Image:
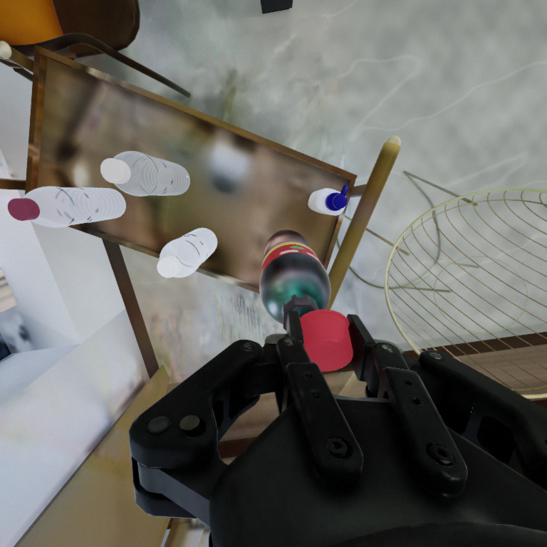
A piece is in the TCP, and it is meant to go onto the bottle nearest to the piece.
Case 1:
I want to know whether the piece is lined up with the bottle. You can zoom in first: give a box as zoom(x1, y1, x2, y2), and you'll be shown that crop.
zoom(240, 250, 380, 390)
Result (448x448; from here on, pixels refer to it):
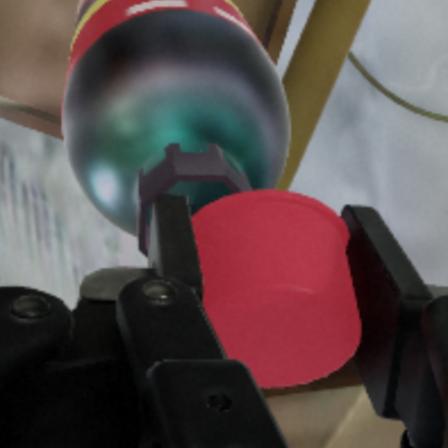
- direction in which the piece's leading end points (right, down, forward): [0.05, -0.63, 0.78]
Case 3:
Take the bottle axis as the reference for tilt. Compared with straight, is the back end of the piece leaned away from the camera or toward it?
Away from the camera
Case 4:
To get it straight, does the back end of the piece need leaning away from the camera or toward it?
Toward the camera
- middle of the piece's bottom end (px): [262, 247]
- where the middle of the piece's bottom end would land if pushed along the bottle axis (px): [251, 219]
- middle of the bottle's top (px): [197, 229]
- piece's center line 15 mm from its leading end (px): [270, 314]
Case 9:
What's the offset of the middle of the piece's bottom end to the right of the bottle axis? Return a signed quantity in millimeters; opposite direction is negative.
+11.1
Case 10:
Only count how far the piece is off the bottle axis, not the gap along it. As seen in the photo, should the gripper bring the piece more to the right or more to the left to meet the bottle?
It should bring it more to the left.
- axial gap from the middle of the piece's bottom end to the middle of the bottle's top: 11.9 mm
